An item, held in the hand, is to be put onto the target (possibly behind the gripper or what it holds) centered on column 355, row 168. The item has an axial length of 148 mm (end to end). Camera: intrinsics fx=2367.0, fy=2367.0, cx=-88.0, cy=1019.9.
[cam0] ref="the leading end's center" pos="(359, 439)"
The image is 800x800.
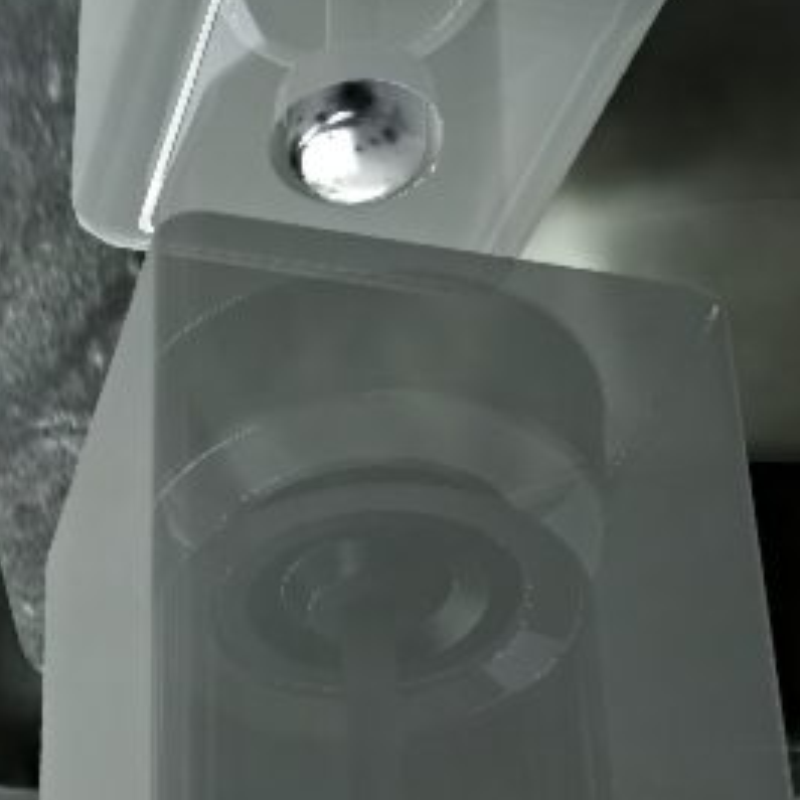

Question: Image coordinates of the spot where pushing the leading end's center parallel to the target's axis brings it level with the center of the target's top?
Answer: (357, 134)
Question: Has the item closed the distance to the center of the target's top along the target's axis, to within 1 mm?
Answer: no
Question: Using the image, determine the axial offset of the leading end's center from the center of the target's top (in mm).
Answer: 34.2
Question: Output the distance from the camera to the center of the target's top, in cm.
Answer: 24.1 cm
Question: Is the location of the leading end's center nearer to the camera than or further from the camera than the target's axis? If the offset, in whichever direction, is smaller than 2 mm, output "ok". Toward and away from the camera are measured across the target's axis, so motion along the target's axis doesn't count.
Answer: nearer
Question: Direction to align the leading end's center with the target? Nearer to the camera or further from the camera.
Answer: further
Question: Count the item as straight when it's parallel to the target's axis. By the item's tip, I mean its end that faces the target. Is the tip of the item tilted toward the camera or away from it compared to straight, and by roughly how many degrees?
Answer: Away from the camera, 3.8°
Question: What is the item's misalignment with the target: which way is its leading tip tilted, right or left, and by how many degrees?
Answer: Left, 1.6 degrees
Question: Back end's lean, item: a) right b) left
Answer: a
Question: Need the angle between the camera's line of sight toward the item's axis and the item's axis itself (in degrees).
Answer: 49.6
